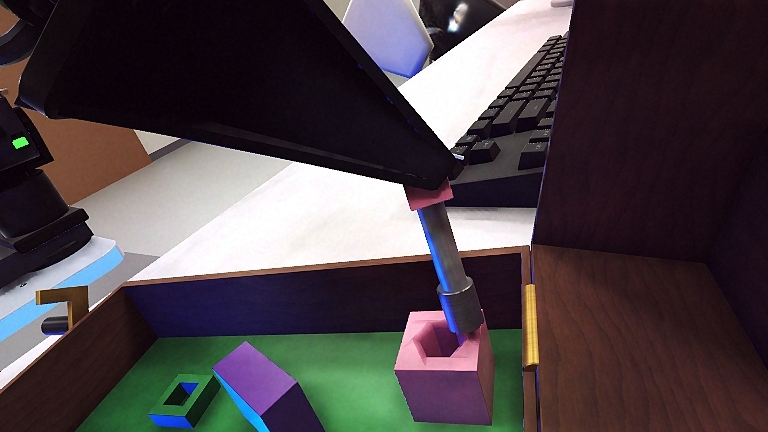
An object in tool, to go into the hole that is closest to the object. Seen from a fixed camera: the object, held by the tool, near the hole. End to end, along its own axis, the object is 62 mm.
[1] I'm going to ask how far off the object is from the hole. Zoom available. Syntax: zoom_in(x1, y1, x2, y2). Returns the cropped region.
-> zoom_in(360, 200, 550, 390)
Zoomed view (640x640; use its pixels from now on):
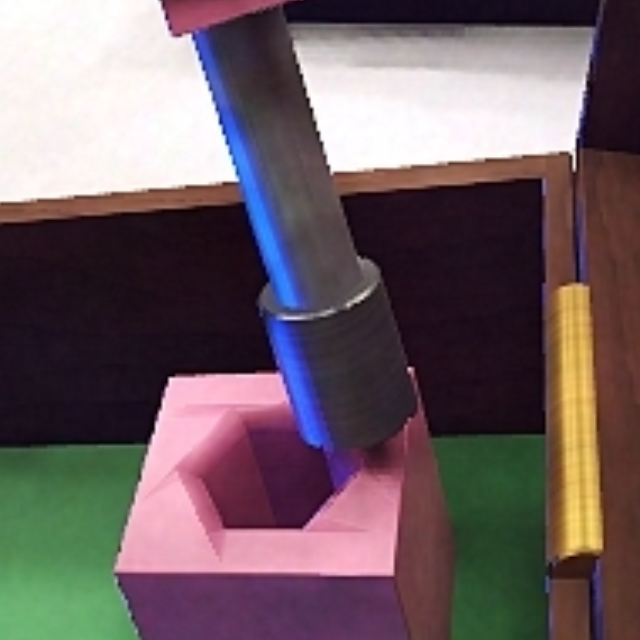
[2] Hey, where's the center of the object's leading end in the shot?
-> x=358, y=416
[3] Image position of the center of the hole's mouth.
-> x=268, y=464
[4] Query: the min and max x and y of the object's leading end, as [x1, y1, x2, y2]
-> [299, 382, 419, 453]
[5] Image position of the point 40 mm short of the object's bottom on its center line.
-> x=235, y=19
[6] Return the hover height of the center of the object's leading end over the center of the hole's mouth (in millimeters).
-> 5 mm
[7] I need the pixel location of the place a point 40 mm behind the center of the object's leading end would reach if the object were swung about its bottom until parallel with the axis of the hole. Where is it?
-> x=260, y=52
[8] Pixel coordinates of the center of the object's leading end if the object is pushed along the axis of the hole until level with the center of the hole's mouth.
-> x=369, y=454
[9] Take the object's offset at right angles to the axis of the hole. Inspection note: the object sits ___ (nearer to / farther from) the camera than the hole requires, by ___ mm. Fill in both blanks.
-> Nearer to, 2 mm
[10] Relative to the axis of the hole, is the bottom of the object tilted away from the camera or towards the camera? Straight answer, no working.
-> Towards
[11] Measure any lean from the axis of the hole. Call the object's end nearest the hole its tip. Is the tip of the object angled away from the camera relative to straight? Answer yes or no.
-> no
